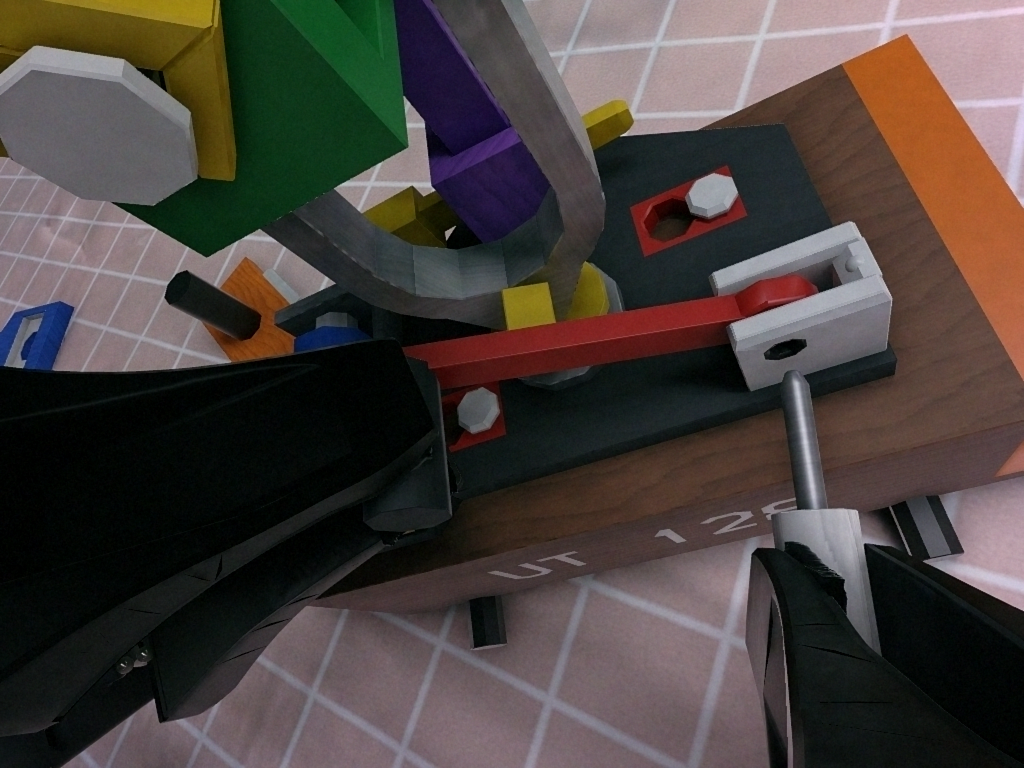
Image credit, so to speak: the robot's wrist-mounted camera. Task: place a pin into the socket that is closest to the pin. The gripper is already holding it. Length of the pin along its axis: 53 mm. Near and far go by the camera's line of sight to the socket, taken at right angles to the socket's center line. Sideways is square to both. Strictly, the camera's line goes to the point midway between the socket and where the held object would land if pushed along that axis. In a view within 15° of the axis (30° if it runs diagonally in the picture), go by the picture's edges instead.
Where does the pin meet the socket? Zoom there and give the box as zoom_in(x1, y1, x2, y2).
zoom_in(640, 290, 930, 580)
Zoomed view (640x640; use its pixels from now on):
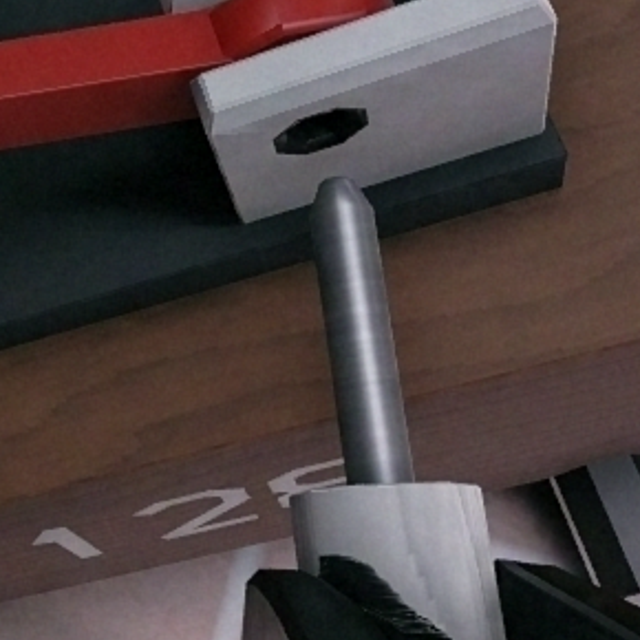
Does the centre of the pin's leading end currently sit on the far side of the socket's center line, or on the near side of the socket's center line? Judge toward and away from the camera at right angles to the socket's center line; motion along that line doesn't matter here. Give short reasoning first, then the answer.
Leading end at (336, 179), socket at (320, 131)
Gap along the axis ≈ 5.7 mm
Pushed straight in, it lands at (313, 122)
Its miss has a component of 10.8 px to the near side
Scale that way ≈ 4.6 px/mm
Offset = 10.8 / 4.6 = 2.3 mm
Answer: near side
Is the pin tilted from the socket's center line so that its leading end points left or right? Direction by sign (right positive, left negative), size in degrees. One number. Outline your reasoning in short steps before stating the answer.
Leading end at (336, 179)
30 mm back along its center line: (388, 539)
If it were straight, that would be at (469, 524)
The difference has a component of 82.9 px left
At about 13.96 px/mm, that's 82.9 / 13.96 = 5.9 mm
Its rear end leans asin(5.9 / 30) = 11° that way, so its leading end points right
Answer: 11
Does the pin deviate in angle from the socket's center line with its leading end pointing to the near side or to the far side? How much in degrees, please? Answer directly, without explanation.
near side, 6°
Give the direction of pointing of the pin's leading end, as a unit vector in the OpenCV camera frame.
[-0.02, -0.96, 0.28]
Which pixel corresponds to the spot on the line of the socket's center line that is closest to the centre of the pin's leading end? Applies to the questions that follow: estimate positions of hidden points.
(342, 188)
